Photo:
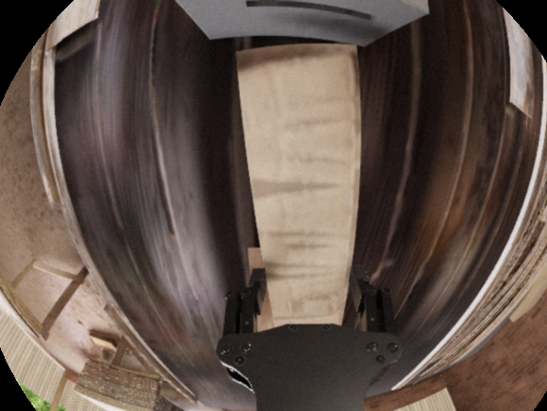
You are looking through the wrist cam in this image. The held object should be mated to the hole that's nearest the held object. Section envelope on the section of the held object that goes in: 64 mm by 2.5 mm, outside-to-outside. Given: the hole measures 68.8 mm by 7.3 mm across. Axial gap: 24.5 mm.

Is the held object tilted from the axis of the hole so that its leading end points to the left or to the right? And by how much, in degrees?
left, 5.7 degrees

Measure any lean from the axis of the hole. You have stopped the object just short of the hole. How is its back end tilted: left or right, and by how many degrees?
Right, 5.7°

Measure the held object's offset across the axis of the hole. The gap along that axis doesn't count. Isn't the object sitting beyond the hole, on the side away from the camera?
Yes

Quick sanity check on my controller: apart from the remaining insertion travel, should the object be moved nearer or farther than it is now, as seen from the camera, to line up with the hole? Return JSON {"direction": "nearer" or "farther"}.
{"direction": "nearer"}

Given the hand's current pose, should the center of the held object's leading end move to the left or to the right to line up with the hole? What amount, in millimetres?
right, 8.5 mm

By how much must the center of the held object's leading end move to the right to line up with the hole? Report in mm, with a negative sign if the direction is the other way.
8.5

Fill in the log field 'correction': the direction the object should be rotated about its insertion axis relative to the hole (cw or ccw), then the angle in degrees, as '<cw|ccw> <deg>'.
cw 7.5

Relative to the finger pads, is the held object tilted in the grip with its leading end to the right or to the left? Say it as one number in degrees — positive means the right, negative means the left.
-0.5

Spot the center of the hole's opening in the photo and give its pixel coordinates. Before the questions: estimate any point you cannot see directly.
x=313, y=6

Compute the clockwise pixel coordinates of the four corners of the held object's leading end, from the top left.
x=235, y=51, x=356, y=44, x=355, y=46, x=237, y=52

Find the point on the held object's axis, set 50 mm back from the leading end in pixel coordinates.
x=302, y=131

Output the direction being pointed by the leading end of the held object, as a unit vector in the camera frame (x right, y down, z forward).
[-0.08, -0.87, -0.48]

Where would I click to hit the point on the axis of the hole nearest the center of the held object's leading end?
x=312, y=43

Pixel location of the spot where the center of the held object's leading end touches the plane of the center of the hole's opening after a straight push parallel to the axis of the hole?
x=296, y=8

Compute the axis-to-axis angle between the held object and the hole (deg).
5.7 degrees
